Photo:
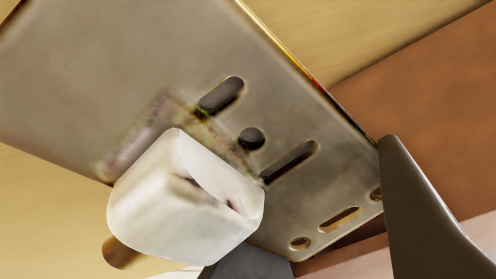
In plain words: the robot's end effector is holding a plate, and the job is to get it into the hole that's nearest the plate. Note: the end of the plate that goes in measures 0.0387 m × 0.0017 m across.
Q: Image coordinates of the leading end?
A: (353, 229)
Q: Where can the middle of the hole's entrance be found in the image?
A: (358, 235)
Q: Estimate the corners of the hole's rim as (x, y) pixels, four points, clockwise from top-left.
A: (298, 251), (424, 203), (429, 216), (299, 263)
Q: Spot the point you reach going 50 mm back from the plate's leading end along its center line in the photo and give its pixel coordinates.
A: (168, 107)
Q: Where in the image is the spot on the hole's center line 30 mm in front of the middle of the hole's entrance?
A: (299, 196)
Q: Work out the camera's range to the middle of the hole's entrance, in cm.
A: 9.1 cm
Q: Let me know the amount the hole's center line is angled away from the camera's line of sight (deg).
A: 28.8°
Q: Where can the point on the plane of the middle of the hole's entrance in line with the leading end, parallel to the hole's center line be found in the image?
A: (365, 237)
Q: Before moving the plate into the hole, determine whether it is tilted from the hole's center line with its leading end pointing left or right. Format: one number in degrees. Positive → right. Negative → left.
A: +7.9
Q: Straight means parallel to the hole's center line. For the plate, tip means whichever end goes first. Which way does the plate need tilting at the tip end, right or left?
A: Left
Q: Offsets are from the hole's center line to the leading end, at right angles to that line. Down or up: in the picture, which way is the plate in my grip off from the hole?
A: down
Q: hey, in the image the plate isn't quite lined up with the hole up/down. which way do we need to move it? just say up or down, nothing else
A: up
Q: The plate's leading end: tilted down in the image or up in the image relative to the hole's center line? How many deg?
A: Down, 5.9°
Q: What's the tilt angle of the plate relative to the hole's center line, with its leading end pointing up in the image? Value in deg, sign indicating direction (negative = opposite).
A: -5.9
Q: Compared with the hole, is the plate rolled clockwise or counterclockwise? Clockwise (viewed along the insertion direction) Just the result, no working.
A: Counterclockwise
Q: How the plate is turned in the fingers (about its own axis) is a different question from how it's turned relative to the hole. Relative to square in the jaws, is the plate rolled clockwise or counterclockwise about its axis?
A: Counterclockwise
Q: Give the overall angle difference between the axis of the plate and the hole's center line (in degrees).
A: 9.9°
